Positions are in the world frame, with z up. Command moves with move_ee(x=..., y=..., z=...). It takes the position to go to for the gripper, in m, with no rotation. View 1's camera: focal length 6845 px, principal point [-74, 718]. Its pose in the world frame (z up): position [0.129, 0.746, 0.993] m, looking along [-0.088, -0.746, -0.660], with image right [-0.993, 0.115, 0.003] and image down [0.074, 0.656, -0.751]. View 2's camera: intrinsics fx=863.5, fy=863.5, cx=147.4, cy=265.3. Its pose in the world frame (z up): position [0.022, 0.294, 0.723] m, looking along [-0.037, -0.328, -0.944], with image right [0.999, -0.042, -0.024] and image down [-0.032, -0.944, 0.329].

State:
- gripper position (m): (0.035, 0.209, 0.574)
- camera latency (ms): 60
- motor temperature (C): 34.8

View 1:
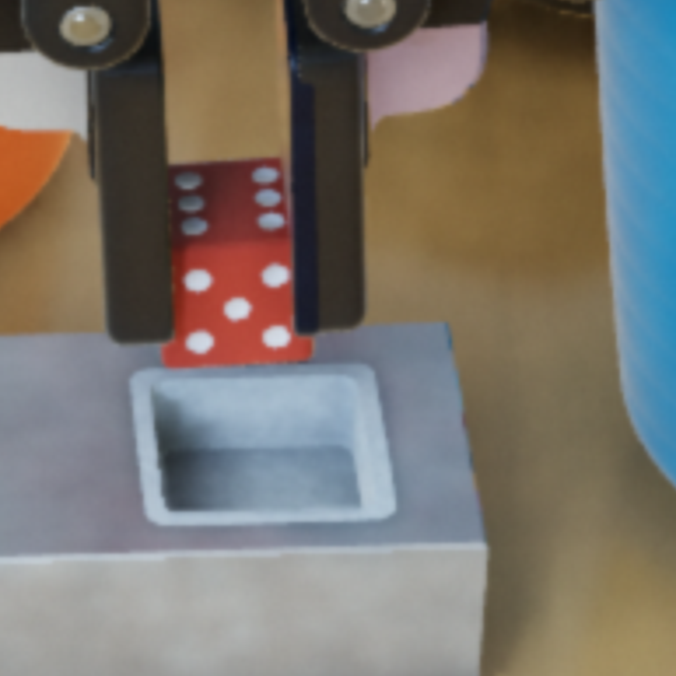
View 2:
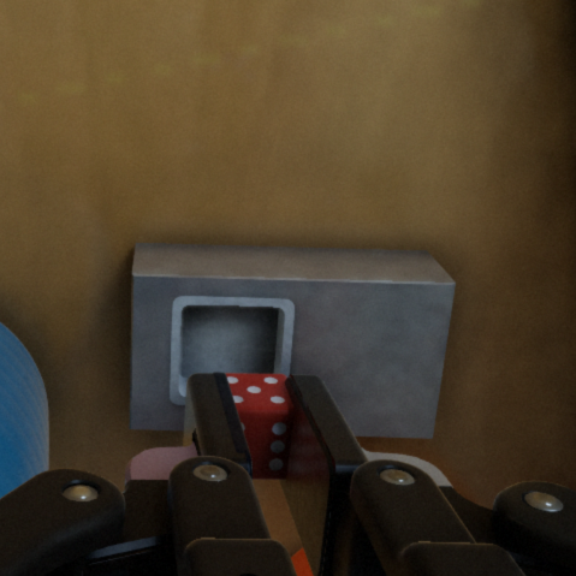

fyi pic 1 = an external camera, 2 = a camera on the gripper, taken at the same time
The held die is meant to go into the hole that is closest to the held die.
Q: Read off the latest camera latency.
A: 60 ms
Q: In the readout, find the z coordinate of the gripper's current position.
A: 0.574
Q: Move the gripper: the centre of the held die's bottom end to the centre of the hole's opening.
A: move_ee(x=0.033, y=0.216, z=0.564)
